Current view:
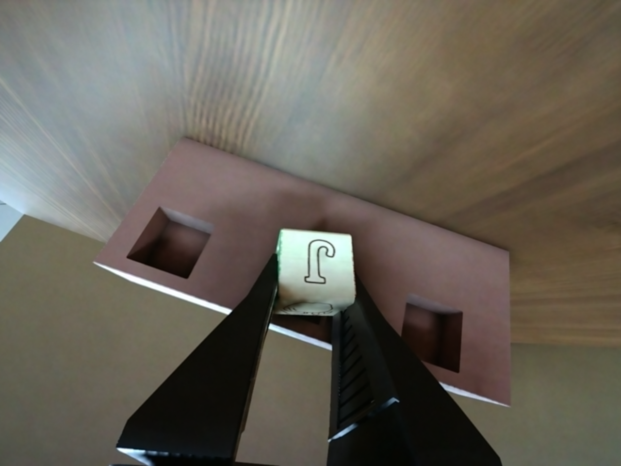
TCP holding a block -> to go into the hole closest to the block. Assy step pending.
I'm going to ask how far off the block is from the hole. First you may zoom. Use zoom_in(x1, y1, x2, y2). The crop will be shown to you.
zoom_in(190, 210, 350, 370)
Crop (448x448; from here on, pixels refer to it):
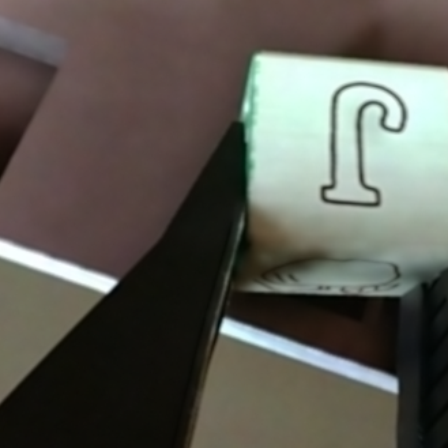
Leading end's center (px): (320, 207)
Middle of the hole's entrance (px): (317, 212)
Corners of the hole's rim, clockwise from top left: (264, 108), (420, 163), (375, 327), (203, 267)
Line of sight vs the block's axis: 19 deg
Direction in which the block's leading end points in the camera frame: [-0.20, 0.45, 0.87]
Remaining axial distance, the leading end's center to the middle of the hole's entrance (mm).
Unclear when looking along the axis: probably 0 to 8 mm. A look from the side would help.
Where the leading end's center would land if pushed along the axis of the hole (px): (318, 212)
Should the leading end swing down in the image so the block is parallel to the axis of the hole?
No
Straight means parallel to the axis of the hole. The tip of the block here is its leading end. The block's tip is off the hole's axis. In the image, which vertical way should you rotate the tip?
Up
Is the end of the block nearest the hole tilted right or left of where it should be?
left
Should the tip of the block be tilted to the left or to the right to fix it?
The tip should be tilted to the right.
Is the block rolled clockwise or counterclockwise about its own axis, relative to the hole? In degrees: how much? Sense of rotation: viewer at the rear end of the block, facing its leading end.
Counterclockwise, 17 deg
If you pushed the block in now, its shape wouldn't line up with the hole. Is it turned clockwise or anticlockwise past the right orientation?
It's turned anticlockwise past it.
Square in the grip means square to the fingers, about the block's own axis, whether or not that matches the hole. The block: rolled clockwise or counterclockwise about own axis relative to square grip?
Counterclockwise
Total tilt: 5 deg
